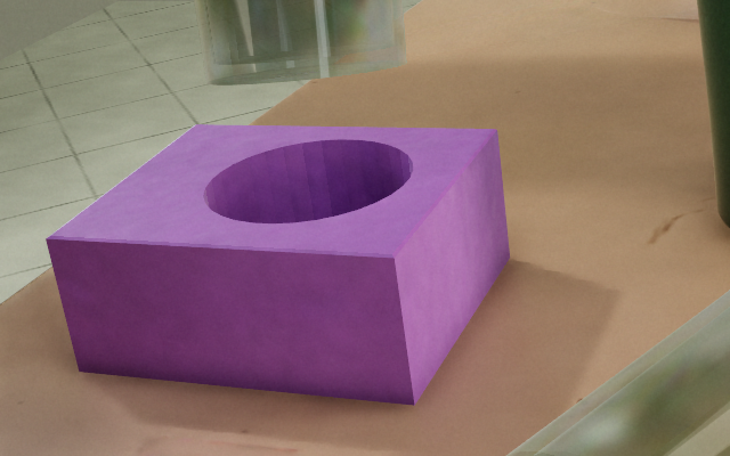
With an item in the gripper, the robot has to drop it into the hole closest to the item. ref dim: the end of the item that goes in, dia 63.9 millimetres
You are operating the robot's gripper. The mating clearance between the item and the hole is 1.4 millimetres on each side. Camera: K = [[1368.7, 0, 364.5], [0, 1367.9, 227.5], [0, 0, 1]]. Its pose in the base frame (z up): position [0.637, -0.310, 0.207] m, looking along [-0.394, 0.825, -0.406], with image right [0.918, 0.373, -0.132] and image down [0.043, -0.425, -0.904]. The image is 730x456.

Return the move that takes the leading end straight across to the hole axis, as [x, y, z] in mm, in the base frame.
[-3.2, -4.3, 0.0]

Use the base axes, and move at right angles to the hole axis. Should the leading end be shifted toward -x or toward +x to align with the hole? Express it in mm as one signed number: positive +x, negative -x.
-3.2

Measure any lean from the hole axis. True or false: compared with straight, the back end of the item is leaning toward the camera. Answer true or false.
false

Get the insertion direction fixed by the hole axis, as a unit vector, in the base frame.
[0.00, 0.00, -1.00]

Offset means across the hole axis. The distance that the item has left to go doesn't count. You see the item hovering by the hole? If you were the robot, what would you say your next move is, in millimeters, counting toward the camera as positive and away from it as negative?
+2.4 mm

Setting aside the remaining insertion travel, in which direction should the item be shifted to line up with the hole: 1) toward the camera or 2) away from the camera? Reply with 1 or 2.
1

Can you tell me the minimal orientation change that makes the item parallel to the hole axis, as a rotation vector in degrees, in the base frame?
[13, 3, 0]

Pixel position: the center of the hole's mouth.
[308, 178]

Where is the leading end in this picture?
[306, 72]

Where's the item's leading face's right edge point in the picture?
[406, 62]

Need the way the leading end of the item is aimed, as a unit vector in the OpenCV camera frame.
[0.10, 0.98, 0.18]

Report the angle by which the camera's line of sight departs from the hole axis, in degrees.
68°

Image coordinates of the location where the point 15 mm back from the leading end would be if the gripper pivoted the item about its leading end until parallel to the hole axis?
[299, 25]

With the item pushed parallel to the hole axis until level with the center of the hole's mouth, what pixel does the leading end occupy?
[322, 173]
